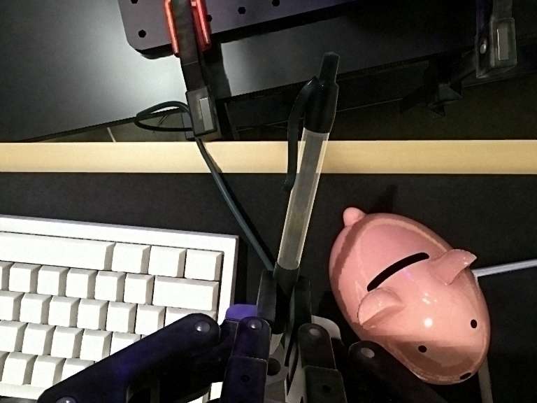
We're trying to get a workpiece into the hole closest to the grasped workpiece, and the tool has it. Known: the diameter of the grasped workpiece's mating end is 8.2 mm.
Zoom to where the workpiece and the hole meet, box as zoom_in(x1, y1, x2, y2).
zoom_in(190, 253, 340, 403)
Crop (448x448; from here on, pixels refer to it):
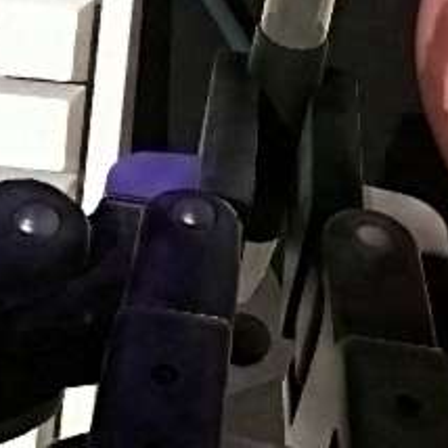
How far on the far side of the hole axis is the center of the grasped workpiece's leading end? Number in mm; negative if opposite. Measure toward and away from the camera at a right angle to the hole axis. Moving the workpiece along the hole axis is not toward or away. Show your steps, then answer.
Leading end at (238, 294), hole at (241, 339)
Gap along the axis ≈ 25.5 mm
Pushed straight in, it lands at (230, 380)
Its miss has a component of 42.4 px towards the camera
Scale that way ≈ 5.05 px/mm
Offset = 42.4 / 5.05 = 8.4 mm
=> -8.4
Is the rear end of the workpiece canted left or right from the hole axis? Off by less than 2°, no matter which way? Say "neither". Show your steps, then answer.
Leading end at (238, 294)
50 mm back along its center line: (288, 55)
If it were straight, that would be at (257, 83)
The difference has a component of 27.9 px right
At about 6.86 px/mm, that's 27.9 / 6.86 = 4.1 mm
Its rear end leans asin(4.1 / 50) = 5° that way, so its leading end points left
=> Right
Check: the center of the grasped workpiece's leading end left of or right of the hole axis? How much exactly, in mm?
Left, 1.2 mm
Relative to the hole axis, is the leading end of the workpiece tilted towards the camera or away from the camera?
Towards
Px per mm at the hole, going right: 5.4
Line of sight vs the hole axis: 33°
